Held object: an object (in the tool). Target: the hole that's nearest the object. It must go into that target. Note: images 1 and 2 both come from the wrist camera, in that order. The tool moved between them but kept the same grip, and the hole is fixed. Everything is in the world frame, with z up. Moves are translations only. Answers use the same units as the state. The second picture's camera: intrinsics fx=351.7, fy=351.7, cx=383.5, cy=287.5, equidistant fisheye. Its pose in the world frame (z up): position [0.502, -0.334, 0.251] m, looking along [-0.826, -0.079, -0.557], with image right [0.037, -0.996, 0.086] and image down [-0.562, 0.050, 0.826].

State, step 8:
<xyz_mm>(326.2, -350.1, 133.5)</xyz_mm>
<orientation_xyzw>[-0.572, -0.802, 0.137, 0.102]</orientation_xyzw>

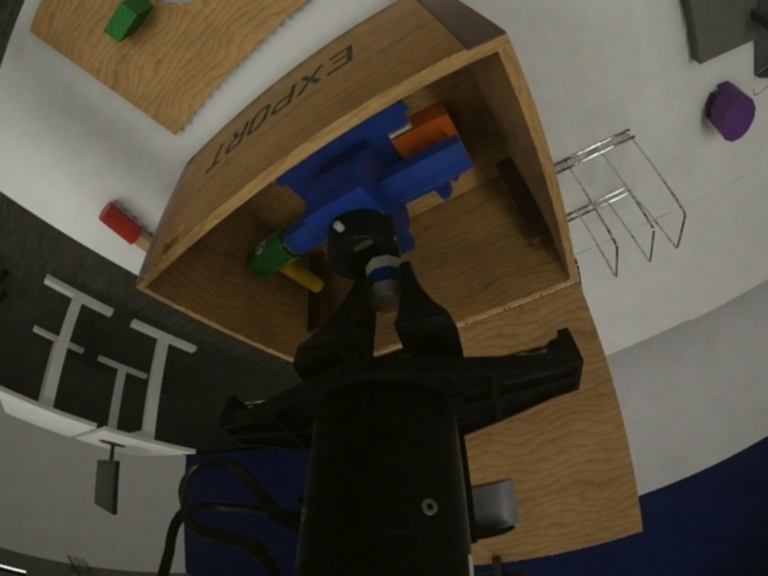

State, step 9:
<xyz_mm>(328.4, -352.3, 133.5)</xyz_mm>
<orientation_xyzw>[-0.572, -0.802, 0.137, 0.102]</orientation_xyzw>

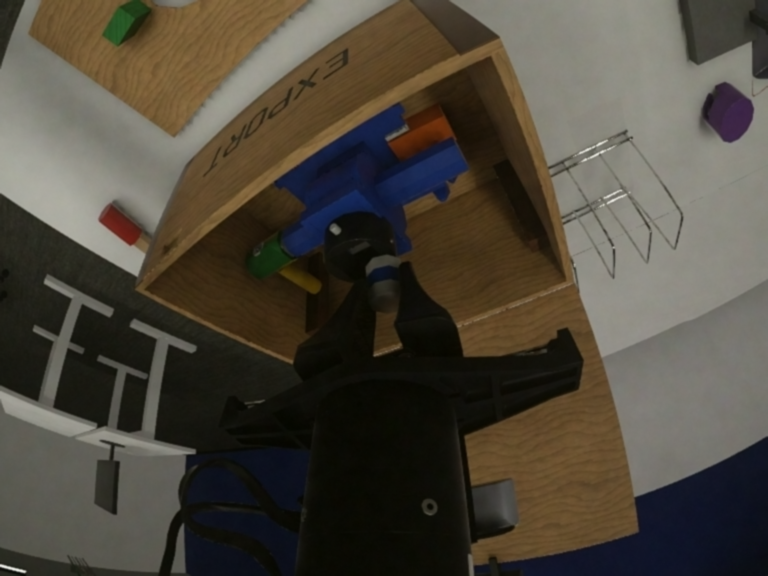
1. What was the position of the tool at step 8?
(326.2, -350.1, 133.5)
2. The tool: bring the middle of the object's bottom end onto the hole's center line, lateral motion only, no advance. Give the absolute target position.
(329.9, -337.6, 133.5)
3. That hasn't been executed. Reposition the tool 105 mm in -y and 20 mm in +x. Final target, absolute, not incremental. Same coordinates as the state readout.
(348.4, -457.3, 133.5)
